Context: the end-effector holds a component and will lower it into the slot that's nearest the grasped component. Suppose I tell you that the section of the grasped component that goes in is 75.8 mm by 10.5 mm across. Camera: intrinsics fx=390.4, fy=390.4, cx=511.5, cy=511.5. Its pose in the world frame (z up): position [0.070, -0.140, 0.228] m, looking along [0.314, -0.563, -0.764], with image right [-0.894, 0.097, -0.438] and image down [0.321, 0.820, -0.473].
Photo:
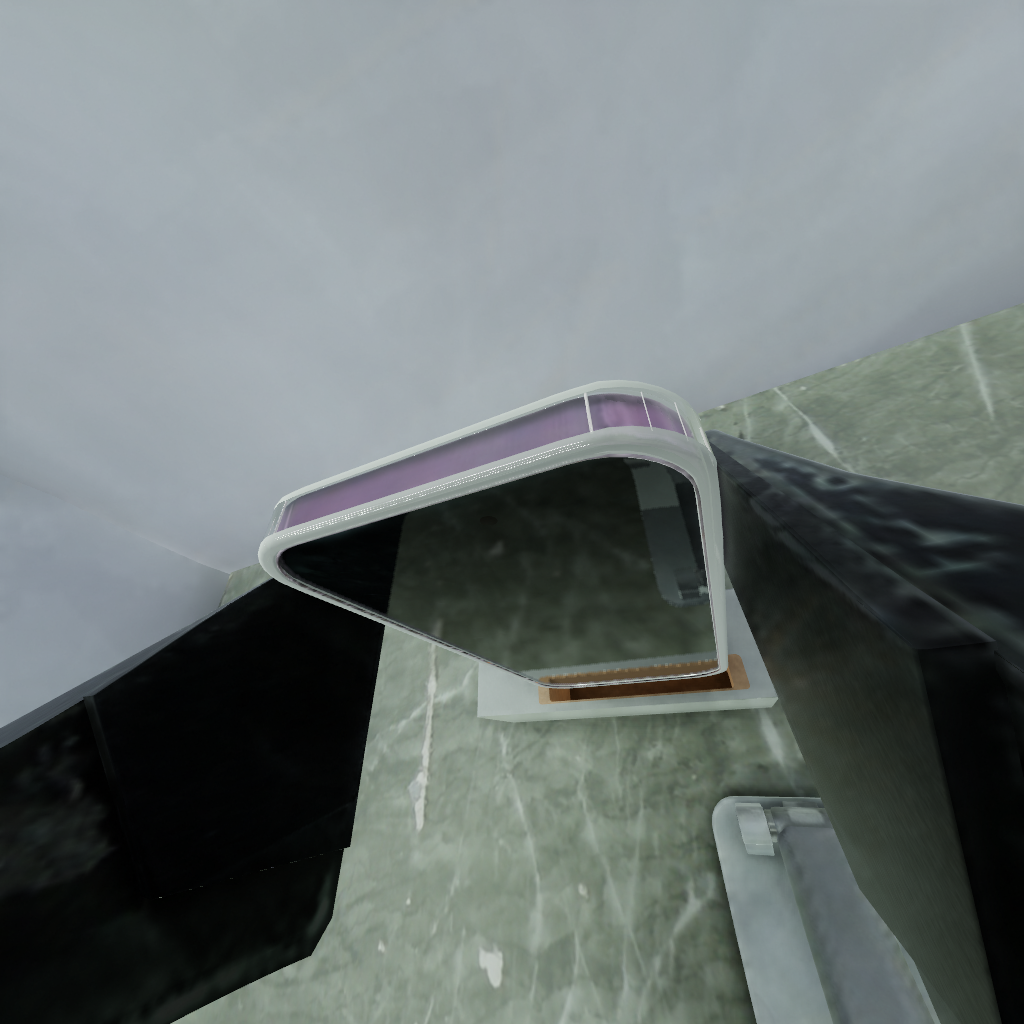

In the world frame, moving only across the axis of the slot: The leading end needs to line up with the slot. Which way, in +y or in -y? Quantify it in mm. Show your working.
Move right ≈ 0.3 mm, along [-0.99, 0.11, 0.00]
Move down in the image ≈ 3.8 mm, along [0.11, 0.99, 0.00]
y: 0.3 × 0.11 + 3.8 × 0.99 = 3.8 mm
Answer: +y, 3.8 mm
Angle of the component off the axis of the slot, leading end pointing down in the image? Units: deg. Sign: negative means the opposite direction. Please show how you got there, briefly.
Leading end at (629, 670)
50 mm back along its center line: (599, 644)
If it were straight, that would be at (597, 646)
The difference has a component of 2.5 px up in the image
At about 3.09 px/mm, that's 2.5 / 3.09 = 0.8 mm
Its back end leans asin(0.8 / 50) = 1° that way, so its leading end points down in the image
Answer: 1
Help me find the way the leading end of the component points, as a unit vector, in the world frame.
[0.01, 0.01, -1.00]
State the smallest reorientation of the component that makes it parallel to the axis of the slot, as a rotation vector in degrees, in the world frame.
[-1, 1, 0]
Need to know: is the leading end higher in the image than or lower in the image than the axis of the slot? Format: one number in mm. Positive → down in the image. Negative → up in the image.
-3.8
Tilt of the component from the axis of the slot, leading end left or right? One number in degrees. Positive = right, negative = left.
-1
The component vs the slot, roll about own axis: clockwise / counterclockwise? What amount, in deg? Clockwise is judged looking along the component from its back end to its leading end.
0 degrees
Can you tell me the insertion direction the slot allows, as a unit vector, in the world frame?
[0.00, 0.00, -1.00]
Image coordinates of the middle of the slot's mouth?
(632, 680)
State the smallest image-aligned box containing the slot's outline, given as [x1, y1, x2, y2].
[548, 657, 734, 701]
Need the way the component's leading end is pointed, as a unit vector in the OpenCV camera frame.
[0.43, 0.49, 0.76]
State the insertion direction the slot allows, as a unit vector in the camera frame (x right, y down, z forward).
[0.44, 0.47, 0.76]
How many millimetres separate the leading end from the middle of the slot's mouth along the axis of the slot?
Hard to tell from nearly end-on: probably 0 to 19 mm. A side view would help.
